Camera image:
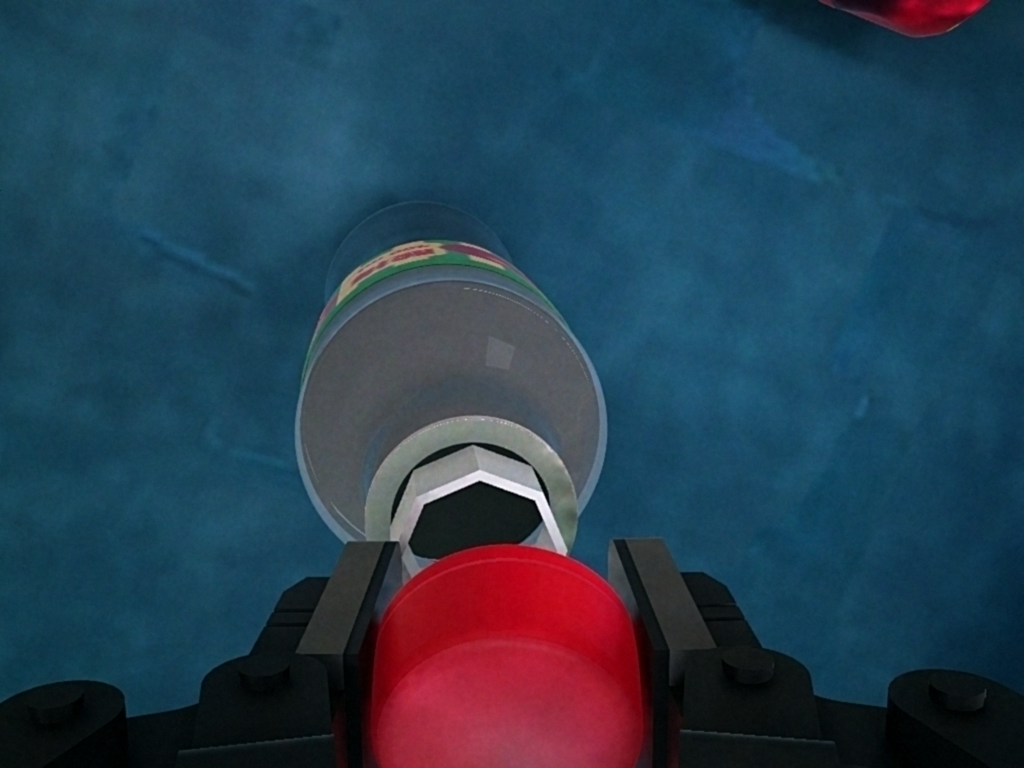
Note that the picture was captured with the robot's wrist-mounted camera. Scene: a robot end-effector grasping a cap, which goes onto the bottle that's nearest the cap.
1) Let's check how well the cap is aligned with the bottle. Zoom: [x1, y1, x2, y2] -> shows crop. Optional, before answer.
[290, 268, 790, 768]
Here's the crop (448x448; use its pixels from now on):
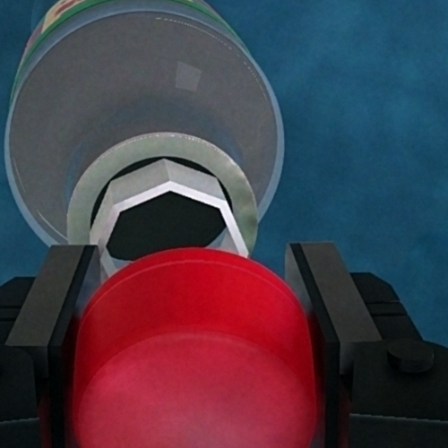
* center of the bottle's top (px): [170, 256]
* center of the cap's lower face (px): [193, 345]
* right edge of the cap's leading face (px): [308, 327]
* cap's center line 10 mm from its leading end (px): [194, 396]
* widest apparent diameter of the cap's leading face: 233 px
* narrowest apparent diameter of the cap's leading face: 188 px
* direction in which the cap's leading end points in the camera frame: [-0.01, -0.42, 0.91]
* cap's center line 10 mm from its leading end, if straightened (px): [202, 383]
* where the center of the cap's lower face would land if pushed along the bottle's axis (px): [173, 257]

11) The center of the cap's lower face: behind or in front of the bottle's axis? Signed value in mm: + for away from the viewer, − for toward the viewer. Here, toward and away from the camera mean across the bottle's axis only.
0.2

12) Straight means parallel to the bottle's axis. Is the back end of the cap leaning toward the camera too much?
No

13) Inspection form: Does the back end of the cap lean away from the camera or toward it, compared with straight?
The back end leans 9° away from the camera.

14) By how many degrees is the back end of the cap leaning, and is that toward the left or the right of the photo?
8°, toward the left.

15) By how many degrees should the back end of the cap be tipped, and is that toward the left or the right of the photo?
8°, toward the right.
